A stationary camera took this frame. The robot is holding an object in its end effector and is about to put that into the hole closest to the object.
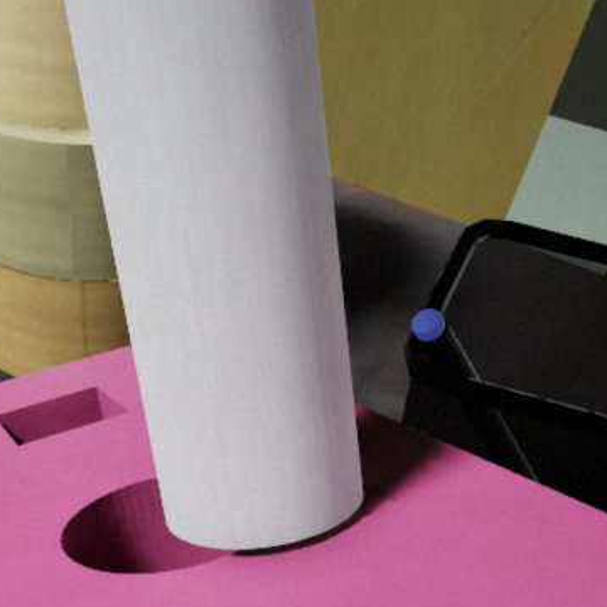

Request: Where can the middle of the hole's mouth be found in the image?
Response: [170, 517]

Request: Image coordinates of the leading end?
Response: [262, 503]

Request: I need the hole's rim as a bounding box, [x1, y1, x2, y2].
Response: [60, 471, 281, 573]

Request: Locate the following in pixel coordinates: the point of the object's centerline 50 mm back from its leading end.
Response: [209, 146]

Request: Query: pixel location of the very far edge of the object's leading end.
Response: [252, 468]

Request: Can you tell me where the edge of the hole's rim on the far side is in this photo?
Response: [167, 475]

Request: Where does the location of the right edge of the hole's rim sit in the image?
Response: [281, 498]

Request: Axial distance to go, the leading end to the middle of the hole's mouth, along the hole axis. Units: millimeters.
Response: 1.2 mm

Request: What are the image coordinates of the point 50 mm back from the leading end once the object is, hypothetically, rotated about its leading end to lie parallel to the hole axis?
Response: [208, 146]

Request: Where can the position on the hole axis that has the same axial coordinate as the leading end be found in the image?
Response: [168, 511]

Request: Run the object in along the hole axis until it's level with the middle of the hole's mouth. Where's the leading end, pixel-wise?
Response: [263, 510]

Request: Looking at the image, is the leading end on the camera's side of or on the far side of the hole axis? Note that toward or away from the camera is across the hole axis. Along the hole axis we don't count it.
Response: Camera's side

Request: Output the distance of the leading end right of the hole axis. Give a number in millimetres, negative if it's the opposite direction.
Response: 14.0

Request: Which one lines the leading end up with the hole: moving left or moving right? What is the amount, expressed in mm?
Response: Left, 14.0 mm

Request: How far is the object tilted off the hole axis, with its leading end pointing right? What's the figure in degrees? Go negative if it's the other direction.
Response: 0
